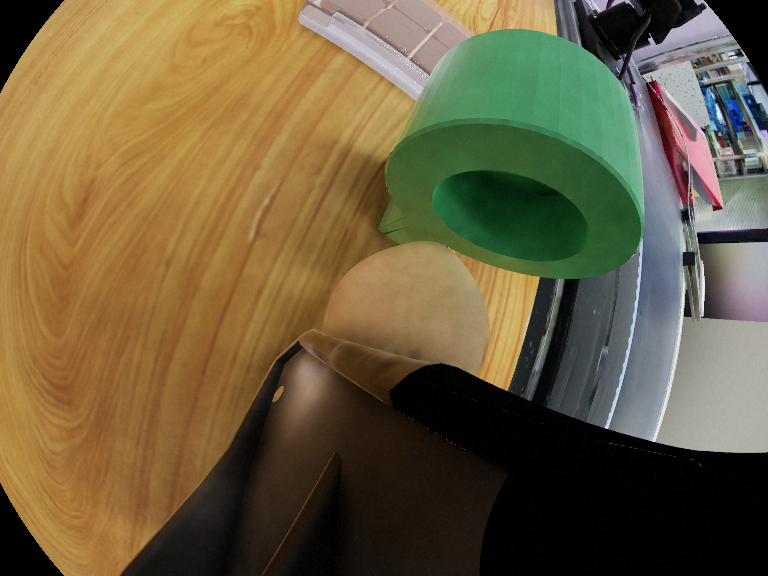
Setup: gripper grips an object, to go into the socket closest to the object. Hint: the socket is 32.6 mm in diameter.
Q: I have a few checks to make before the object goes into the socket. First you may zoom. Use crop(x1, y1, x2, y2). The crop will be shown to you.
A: crop(230, 40, 680, 490)
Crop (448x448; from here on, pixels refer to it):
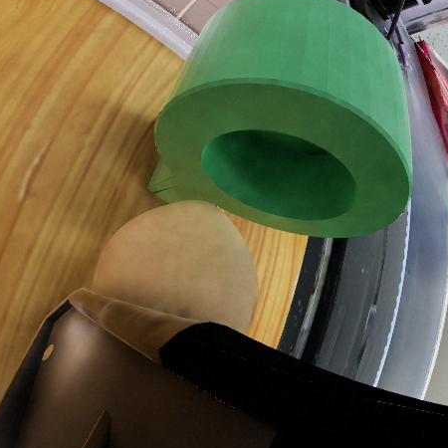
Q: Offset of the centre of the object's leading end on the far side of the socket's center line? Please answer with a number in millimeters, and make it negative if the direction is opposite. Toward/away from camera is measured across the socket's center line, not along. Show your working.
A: Leading end at (207, 204), socket at (277, 183)
Gap along the axis ≈ 7.8 mm
Pushed straight in, it lands at (218, 172)
Its miss has a component of 8.0 px farther from the camera
Scale that way ≈ 2.25 px/mm
Offset = 8.0 / 2.25 = 3.6 mm
Answer: 3.6
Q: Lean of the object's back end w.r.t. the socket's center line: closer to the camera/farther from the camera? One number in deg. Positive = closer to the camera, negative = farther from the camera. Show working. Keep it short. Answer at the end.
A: If it were straight, the object would be seen about 69° from end-on
It's seen about 71° from end-on
Its back end leans 71 - 69 = 2° farther from the camera, so its leading end points closer to the camera
Answer: -2
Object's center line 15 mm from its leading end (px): (182, 272)
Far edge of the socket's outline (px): (262, 211)
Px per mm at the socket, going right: 4.9
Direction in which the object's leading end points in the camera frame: [0.37, -0.92, 0.14]
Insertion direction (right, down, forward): [0.36, -0.92, 0.16]
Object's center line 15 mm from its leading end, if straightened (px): (182, 272)
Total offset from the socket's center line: 12.9 mm
